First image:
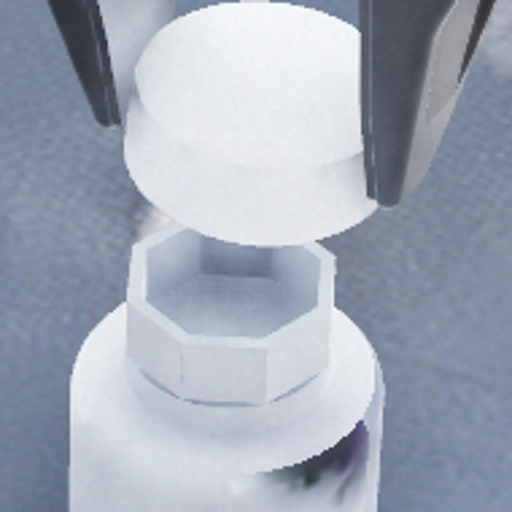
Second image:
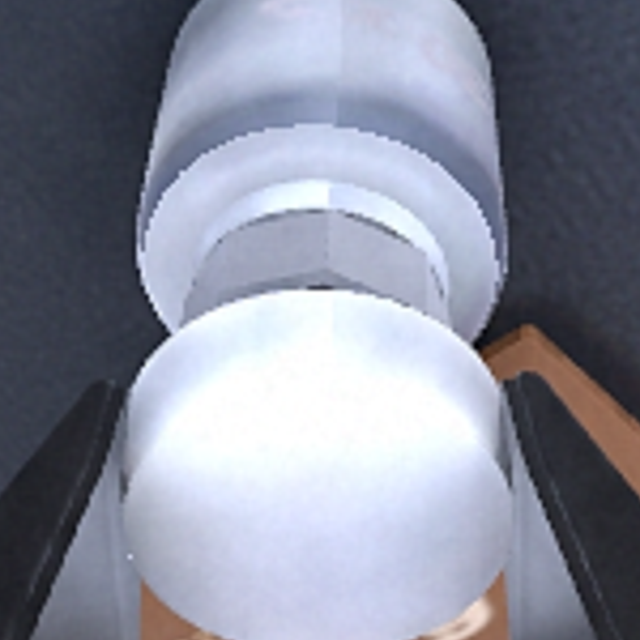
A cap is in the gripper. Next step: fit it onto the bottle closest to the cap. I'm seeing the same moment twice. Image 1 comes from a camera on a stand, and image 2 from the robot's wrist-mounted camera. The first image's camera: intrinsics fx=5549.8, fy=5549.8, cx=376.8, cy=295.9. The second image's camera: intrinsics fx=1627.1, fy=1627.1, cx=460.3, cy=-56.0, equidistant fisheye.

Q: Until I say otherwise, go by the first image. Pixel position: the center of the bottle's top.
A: (231, 278)
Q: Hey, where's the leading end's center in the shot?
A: (258, 167)
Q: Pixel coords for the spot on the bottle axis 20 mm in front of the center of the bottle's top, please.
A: (234, 124)
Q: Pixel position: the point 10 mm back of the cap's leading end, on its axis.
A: (267, 89)
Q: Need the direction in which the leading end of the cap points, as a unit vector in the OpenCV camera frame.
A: [-0.10, 0.75, 0.65]
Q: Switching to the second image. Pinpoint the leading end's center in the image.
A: (315, 424)
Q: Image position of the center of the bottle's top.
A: (313, 375)
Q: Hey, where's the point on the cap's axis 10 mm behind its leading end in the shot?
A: (317, 524)
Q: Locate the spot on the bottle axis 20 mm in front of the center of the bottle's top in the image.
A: (300, 568)
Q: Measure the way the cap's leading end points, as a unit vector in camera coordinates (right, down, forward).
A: [-0.08, -0.44, 0.90]
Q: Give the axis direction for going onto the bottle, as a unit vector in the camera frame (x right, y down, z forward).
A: [-0.02, -0.47, 0.88]
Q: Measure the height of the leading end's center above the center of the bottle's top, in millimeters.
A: 11 mm
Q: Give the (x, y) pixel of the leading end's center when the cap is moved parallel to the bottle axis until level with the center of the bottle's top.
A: (322, 326)
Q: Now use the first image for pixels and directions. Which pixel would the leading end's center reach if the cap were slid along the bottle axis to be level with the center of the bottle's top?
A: (256, 248)
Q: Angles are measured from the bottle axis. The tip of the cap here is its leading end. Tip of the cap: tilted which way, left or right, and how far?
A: 4° to the left
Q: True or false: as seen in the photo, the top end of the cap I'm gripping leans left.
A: False
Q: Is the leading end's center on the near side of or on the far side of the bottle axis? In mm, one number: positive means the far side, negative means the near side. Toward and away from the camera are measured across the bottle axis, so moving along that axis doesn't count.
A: 5
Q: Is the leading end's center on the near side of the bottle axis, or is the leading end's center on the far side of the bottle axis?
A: Far side
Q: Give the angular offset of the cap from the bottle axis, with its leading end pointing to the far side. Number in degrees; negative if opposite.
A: -1
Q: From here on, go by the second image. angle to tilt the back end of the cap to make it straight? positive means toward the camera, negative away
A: -2°
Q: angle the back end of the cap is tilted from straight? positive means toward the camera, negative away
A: +2°
